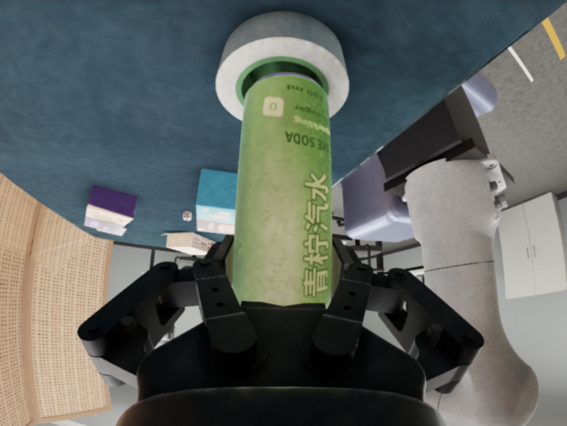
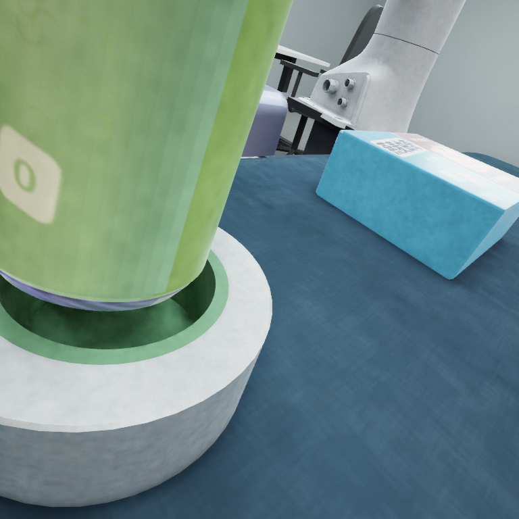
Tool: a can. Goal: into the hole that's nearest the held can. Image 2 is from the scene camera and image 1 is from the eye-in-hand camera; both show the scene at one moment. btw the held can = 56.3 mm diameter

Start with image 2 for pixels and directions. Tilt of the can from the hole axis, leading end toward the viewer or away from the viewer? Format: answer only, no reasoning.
toward

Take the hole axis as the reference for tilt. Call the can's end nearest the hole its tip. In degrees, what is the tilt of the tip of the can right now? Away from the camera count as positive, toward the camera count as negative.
-6°

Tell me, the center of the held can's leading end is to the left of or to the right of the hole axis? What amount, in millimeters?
left, 4.8 mm

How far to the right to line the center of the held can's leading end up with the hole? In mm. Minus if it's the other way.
4.8

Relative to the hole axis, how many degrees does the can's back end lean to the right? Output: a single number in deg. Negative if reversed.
7

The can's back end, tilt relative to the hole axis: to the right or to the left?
right
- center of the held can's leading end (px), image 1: (286, 94)
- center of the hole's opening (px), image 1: (282, 92)
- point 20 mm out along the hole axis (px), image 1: (281, 113)
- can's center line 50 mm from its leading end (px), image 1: (285, 160)
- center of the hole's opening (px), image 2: (119, 270)
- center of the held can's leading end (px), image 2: (101, 255)
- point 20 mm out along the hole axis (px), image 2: (122, 211)
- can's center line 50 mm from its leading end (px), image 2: (135, 63)
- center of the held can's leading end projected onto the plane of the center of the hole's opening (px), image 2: (101, 270)
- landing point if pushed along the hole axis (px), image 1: (286, 89)
